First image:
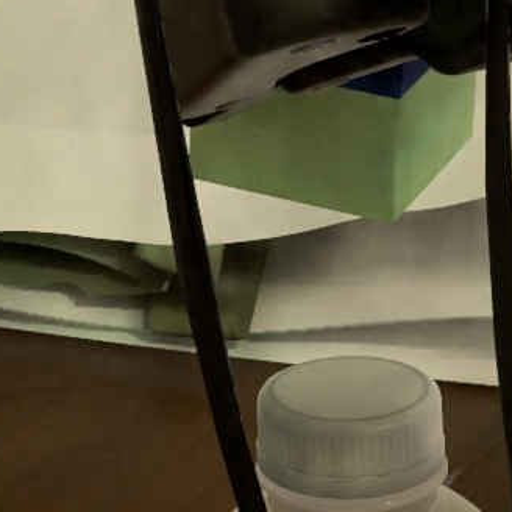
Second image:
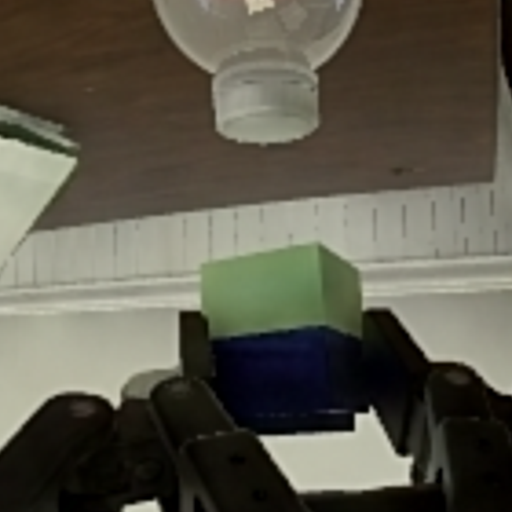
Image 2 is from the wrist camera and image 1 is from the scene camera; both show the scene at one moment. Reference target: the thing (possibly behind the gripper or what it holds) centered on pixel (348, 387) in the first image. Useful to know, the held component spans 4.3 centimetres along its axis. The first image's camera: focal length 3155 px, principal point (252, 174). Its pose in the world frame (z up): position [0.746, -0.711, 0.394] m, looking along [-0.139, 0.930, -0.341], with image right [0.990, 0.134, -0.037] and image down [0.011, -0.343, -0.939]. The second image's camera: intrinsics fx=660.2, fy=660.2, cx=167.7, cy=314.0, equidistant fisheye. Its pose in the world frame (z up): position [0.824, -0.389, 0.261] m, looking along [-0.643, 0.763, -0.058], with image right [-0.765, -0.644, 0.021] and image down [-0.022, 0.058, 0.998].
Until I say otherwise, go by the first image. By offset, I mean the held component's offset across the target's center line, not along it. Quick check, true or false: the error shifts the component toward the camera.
True
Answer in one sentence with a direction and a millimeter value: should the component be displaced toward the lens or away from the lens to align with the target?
It should be displaced 1.7 mm away from the lens.
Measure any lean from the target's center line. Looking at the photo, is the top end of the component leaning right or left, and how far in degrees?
Right, 4°
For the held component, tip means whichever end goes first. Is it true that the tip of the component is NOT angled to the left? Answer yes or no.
no
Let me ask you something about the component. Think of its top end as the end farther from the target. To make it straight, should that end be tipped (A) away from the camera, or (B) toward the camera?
A
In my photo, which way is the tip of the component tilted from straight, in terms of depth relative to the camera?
Away from the camera
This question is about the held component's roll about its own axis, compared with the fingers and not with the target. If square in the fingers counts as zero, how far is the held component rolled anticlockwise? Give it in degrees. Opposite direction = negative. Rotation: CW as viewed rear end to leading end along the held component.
33
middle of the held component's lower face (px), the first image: (332, 157)
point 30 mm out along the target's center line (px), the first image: (343, 200)
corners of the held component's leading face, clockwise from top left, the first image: (187, 178), (277, 95), (473, 137), (393, 225)
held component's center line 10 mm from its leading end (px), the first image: (335, 95)
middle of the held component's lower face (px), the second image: (283, 266)
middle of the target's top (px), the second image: (268, 129)
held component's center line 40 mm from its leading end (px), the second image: (291, 422)
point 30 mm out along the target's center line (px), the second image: (273, 238)
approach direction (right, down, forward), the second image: [-0.02, -1.00, 0.06]
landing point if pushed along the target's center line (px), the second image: (275, 128)
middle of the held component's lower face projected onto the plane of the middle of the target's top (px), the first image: (340, 392)
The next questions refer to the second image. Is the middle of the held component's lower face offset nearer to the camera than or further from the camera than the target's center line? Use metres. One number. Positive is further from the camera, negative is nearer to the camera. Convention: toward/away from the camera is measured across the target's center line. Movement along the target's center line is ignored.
-0.0003
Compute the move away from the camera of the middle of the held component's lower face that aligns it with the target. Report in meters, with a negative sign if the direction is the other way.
0.0003
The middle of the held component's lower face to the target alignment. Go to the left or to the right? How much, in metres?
left, 0.0021 m
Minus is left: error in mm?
2.1 mm
